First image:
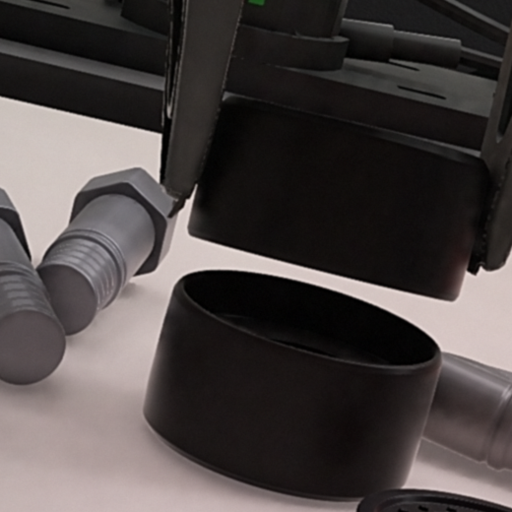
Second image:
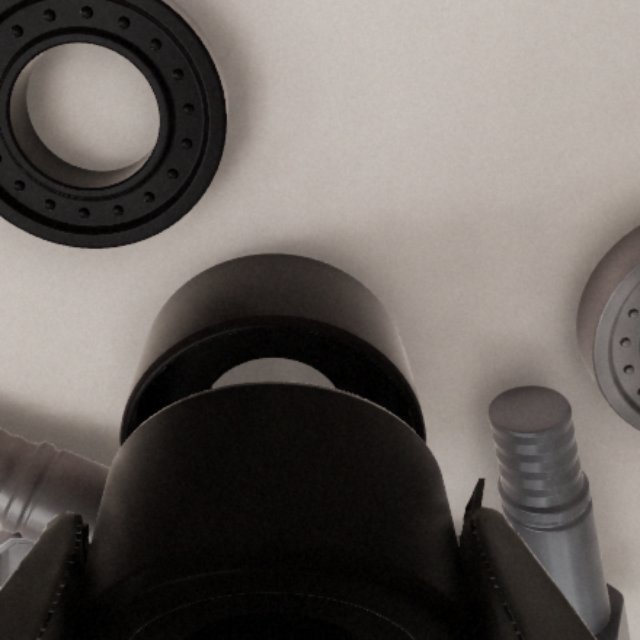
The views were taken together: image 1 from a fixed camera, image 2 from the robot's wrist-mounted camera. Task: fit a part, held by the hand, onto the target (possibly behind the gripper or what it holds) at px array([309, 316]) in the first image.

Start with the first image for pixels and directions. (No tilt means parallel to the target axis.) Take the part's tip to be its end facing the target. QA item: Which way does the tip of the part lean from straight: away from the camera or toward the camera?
The tip leans 12° toward the camera.
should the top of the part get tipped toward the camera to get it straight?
yes
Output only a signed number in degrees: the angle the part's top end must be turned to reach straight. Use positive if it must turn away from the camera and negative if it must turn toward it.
-12
